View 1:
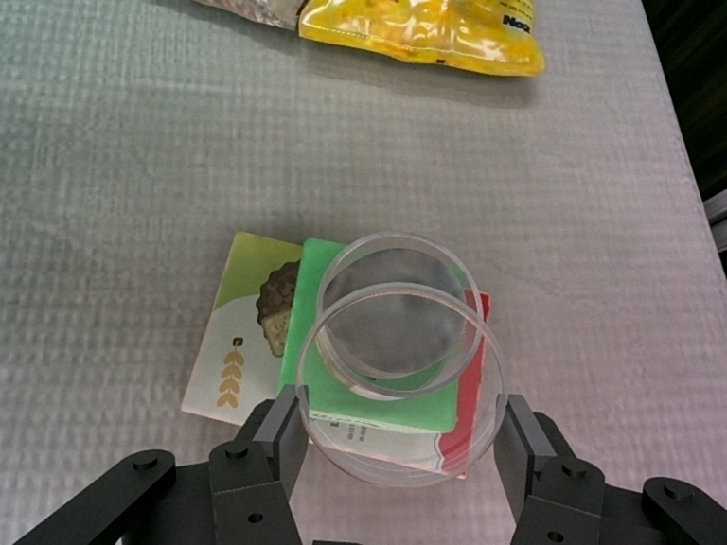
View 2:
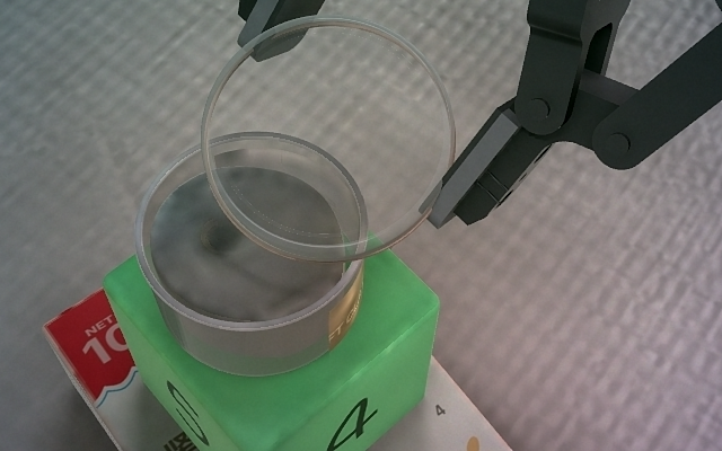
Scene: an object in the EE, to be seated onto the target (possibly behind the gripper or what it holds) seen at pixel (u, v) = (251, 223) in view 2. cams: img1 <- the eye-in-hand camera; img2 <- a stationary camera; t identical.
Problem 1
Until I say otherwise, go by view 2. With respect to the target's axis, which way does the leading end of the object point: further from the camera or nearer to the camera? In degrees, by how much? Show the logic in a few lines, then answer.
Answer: Leading end at x=328, y=140
10 mm back along its center line: x=325, y=127
If it were straight, that would be at x=328, y=115
The difference has a component of 10.5 px nearer to the camera
At about 3.3 px/mm, that's 10.5 / 3.3 = 3.2 mm
Its tail end leans asin(3.2 / 10) = 19° that way, so its leading end points further from the camera
Answer: 19 degrees further
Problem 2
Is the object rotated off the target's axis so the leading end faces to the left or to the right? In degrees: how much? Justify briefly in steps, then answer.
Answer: Leading end at x=328, y=140
10 mm back along its center line: x=325, y=127
If it were straight, that would be at x=328, y=115
The difference has a component of 3.6 px to the left
At about 4.15 px/mm, that's 3.6 / 4.15 = 0.9 mm
Its tail end leans asin(0.9 / 10) = 5° that way, so its leading end points to the right
Answer: 5 degrees right
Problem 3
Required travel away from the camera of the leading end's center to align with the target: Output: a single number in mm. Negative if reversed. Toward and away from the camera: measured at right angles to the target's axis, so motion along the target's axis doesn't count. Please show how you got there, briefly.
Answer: View 2: leading end at x=328, y=140, target at x=251, y=223
View 1: leading end at x=400, y=379, target at x=402, y=309
Let g be the gap along the axis, d the offset away from view 2's camera, and s the offset to the right in view 2
s ≈ 20.9 mm
In view 2 it looks 17.9 mm out along the axis: 0.54 g + 0.84 d - 0.06 s = 17.9
In view 1 it looks 13.8 mm across the axis (right is positive): 1.0 d - 0.03 s = 13.8
Solving: g = 13.0 mm, d = 14.4 mm
Answer: -14.4
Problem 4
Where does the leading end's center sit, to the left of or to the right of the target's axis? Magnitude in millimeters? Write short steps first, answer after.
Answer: Leading end at x=328, y=140, target at x=251, y=223
Gap along the axis ≈ 13.1 mm
Pushed straight on, it lands at x=329, y=170
Its miss has a component of 81.8 px to the right
Scale that way ≈ 3.91 px/mm
Offset = 81.8 / 3.91 = 20.9 mm
Answer: 20.9 mm right
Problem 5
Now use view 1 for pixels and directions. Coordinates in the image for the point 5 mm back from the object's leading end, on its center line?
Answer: x=400, y=372
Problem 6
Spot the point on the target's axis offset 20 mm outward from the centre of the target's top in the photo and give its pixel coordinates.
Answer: x=416, y=293
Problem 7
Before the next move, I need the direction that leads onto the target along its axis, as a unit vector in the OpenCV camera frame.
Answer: [-0.15, 0.31, 0.94]
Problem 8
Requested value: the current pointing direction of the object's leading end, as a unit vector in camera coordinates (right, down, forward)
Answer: [0.03, 0.57, 0.82]
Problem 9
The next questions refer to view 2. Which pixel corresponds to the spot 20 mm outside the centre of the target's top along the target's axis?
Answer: x=244, y=178
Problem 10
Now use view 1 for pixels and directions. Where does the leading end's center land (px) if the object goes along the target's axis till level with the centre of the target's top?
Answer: x=391, y=383
